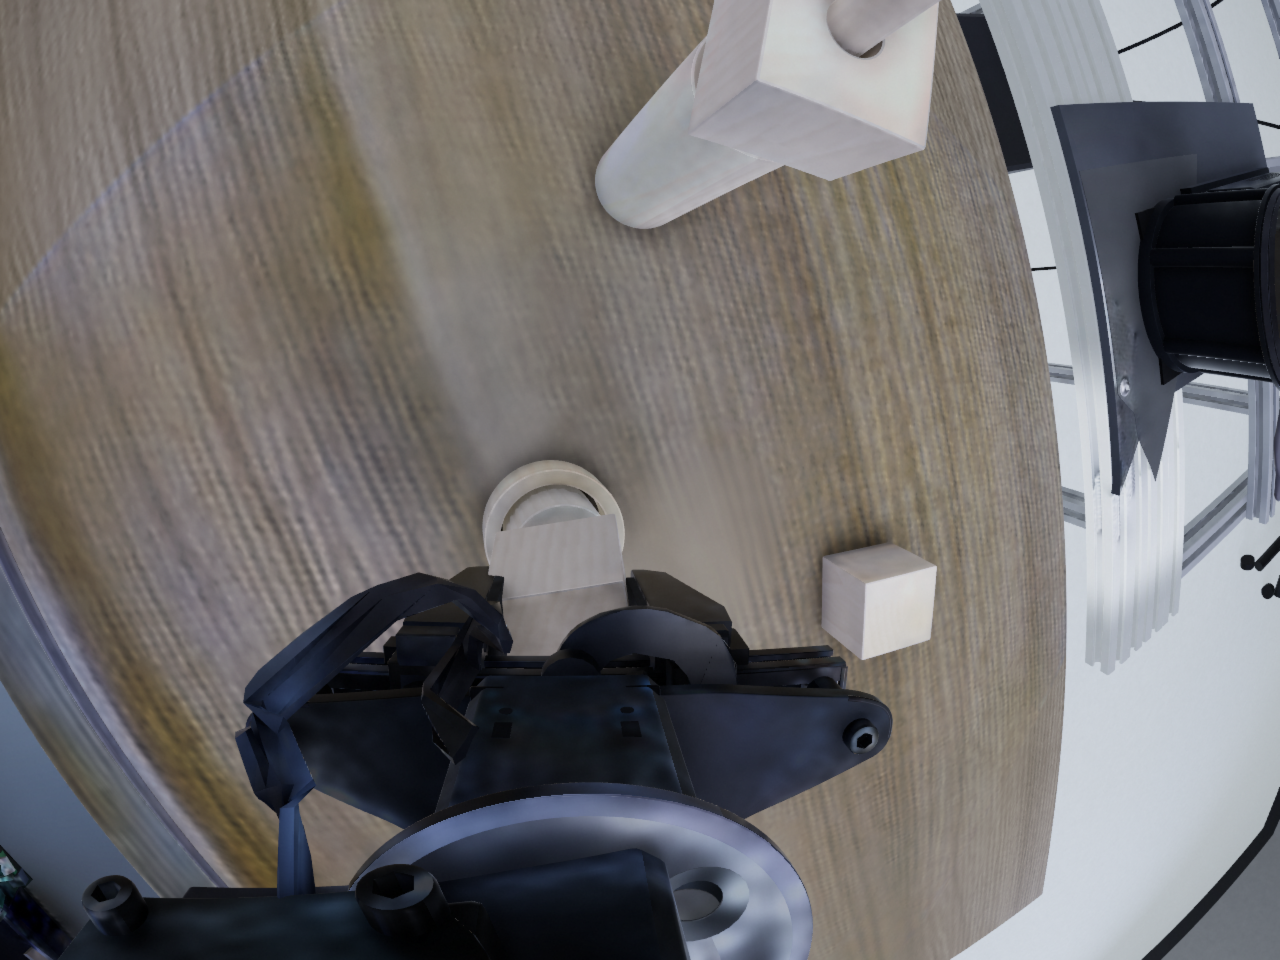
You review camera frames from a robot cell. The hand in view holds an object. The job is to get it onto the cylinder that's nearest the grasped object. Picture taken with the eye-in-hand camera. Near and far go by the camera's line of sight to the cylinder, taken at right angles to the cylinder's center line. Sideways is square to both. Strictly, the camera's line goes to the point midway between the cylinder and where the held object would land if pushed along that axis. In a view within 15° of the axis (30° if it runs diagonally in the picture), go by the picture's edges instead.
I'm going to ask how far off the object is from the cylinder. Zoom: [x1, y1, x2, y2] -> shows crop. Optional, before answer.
[400, 450, 650, 700]
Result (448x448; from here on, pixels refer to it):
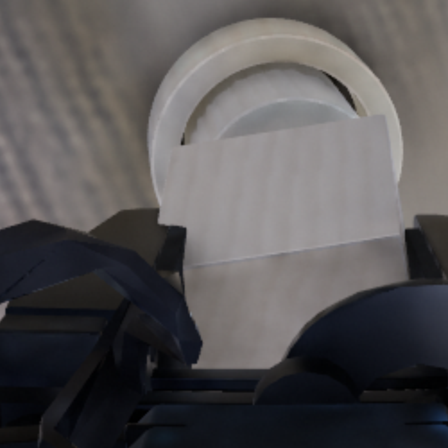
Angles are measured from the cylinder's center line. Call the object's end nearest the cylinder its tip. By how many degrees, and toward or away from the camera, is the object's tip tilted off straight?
8 degrees, toward the camera.
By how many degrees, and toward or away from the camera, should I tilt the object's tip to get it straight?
8 degrees, away from the camera.
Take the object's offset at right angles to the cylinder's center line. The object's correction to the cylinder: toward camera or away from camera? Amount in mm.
Away from camera, 1 mm.
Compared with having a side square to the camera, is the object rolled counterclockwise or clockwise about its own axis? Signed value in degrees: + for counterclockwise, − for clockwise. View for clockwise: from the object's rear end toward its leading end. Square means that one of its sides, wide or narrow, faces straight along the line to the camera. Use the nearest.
11
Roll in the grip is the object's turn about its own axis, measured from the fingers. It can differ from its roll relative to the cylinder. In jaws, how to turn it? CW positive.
+10°
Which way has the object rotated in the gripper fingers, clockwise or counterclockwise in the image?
Counterclockwise
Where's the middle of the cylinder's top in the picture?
(293, 191)
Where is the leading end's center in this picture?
(297, 220)
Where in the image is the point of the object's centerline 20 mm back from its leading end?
(297, 306)
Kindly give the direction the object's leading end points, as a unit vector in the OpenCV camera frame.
[-0.10, -0.42, 0.90]
